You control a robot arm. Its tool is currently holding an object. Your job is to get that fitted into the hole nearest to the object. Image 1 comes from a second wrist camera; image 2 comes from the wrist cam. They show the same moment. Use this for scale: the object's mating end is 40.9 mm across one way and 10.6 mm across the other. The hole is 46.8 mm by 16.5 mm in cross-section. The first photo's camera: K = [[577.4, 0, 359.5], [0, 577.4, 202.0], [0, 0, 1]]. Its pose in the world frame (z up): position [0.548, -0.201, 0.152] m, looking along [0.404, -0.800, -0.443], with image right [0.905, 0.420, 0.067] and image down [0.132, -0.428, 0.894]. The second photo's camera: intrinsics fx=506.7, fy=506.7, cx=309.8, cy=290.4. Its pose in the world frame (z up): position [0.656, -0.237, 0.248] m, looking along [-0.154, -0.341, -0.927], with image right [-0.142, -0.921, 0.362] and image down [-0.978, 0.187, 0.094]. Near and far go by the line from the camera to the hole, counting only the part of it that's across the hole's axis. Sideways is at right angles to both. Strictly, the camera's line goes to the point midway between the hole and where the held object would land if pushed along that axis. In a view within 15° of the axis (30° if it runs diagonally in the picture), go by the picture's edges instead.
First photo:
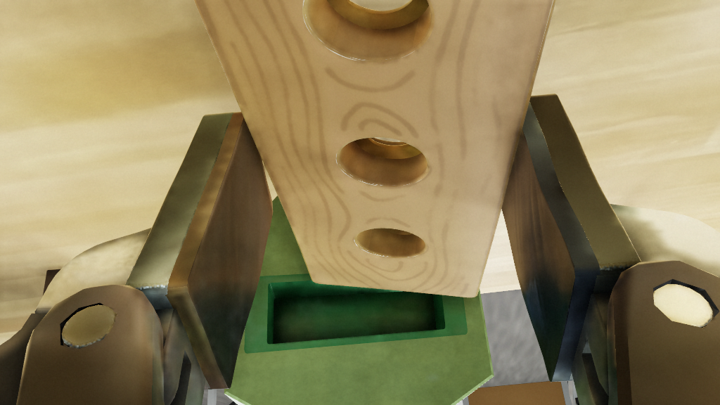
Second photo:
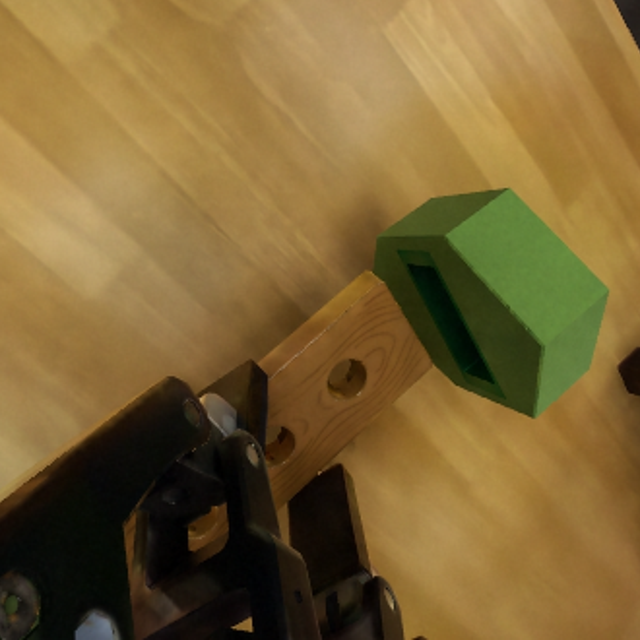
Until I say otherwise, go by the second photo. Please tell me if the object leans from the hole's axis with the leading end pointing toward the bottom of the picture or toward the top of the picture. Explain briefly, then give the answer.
Leading end at x=404, y=316
50 mm back along its center line: x=289, y=419
If it were straight, that would be at x=282, y=410
The difference has a component of 11.1 px toward the bottom of the picture
At about 3.28 px/mm, that's 11.1 / 3.28 = 3.4 mm
Its back end leans asin(3.4 / 50) = 4° that way, so its leading end points toward the top of the picture
Final answer: Up
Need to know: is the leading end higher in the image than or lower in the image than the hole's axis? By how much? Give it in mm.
Higher, 11.2 mm
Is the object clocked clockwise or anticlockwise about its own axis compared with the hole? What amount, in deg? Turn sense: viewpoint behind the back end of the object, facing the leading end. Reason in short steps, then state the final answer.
Across its leading end, its midline runs from x=378, y=272 to x=427, y=355
Matched to the hole, that would run from x=371, y=269 to x=435, y=359
So it's rolled about 13° clockwise
Final answer: Clockwise, 13°
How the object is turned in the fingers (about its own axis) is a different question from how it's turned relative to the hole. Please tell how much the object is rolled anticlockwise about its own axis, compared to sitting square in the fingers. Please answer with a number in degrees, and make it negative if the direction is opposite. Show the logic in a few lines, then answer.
Across its leading end, its midline runs from x=378, y=272 to x=427, y=355
Square in the fingers, that would run from x=373, y=269 to x=433, y=358
So it's rolled about 9° clockwise
Final answer: -9
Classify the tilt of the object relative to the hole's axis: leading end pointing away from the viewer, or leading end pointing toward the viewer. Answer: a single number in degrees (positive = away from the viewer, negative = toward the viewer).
-6
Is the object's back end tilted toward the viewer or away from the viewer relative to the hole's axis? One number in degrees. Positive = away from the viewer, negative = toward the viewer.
6
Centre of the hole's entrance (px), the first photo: x=355, y=307
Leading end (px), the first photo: x=396, y=274
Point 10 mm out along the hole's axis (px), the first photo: x=356, y=296
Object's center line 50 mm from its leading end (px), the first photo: x=387, y=166
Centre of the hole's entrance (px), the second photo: x=450, y=323
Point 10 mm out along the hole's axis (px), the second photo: x=428, y=341
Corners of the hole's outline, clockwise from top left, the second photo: x=406, y=264, x=435, y=266, x=495, y=384, x=463, y=372
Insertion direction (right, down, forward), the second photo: [0.79, -0.56, 0.25]
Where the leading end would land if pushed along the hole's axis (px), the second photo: x=429, y=297
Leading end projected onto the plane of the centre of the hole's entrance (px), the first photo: x=392, y=288
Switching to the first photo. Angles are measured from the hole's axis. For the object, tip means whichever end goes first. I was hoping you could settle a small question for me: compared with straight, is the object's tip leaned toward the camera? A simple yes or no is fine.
Yes
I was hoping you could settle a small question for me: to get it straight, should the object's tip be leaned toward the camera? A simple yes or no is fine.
No
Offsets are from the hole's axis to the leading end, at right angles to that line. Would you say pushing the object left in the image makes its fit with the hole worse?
No
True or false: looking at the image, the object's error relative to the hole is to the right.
True
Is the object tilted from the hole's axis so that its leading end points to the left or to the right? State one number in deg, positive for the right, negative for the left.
7
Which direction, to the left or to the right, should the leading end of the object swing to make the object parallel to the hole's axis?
Left
